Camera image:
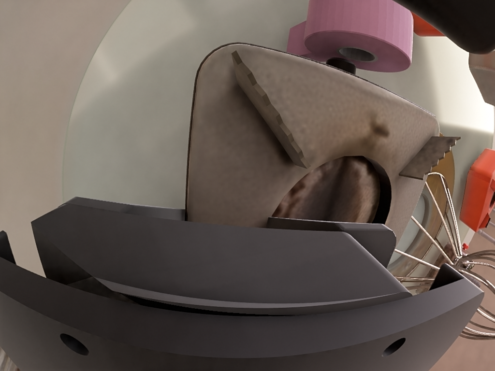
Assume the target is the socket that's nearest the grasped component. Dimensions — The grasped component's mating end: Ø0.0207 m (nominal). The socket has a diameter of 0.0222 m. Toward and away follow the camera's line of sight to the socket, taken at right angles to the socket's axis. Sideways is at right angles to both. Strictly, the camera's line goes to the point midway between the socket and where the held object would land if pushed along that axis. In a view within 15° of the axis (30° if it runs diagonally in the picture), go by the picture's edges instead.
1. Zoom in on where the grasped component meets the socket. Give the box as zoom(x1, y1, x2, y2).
zoom(280, 10, 450, 180)
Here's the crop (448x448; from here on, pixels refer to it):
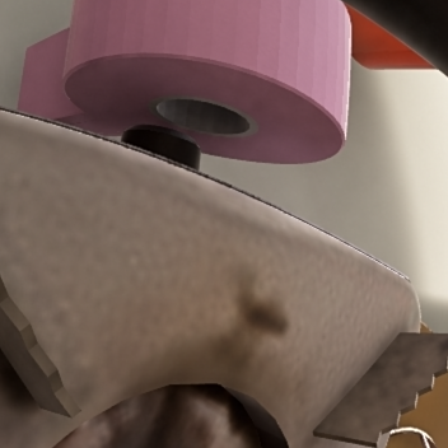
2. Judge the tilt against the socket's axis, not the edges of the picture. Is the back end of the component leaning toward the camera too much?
No
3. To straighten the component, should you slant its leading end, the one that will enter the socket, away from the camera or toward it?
away
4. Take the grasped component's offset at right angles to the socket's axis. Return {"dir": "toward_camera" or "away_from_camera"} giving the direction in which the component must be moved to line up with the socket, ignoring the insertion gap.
{"dir": "toward_camera"}
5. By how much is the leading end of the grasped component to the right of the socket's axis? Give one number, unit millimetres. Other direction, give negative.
-9
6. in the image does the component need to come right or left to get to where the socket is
right
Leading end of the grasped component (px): [163, 134]
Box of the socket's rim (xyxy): [157, 99, 249, 134]
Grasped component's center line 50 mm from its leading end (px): [125, 326]
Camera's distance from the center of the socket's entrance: 14.9 cm
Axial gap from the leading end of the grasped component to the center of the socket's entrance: 4 mm
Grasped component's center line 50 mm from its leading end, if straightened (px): [129, 327]
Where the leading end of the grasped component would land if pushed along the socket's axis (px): [165, 119]
